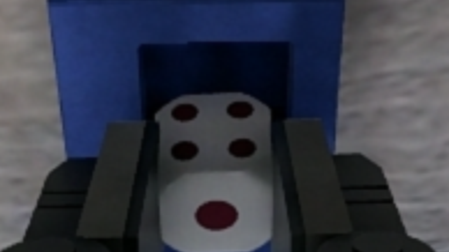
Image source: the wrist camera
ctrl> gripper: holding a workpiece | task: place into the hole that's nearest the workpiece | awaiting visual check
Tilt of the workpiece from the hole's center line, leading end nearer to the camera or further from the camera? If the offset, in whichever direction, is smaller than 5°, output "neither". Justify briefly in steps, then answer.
Leading end at (214, 133)
10 mm back along its center line: (215, 183)
If it were straight, that would be at (215, 185)
The difference has a component of 2.6 px nearer to the camera
At about 4.96 px/mm, that's 2.6 / 4.96 = 0.5 mm
Its tail end leans asin(0.5 / 10) = 3° that way, so its leading end points further from the camera
Final answer: neither

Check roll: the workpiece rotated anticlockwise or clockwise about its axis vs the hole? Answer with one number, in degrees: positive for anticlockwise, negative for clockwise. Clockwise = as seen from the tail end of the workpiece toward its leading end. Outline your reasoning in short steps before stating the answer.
Across its leading end, its midline runs from (159, 136) to (269, 131)
Matched to the hole, that would run from (159, 134) to (269, 132)
So it's rolled about 2° anticlockwise
Final answer: 2

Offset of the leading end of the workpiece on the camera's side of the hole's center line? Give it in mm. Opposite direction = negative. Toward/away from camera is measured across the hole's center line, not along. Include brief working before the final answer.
Leading end at (214, 133), hole at (216, 99)
Gap along the axis ≈ 1.2 mm
Pushed straight in, it lands at (214, 127)
Its miss has a component of 27.8 px further from the camera
Scale that way ≈ 4.98 px/mm
Offset = 27.8 / 4.98 = 5.6 mm
Final answer: -5.6

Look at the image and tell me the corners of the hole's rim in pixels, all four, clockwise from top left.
(136, 43), (295, 41), (290, 152), (144, 154)

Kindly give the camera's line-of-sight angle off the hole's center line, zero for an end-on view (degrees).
44°
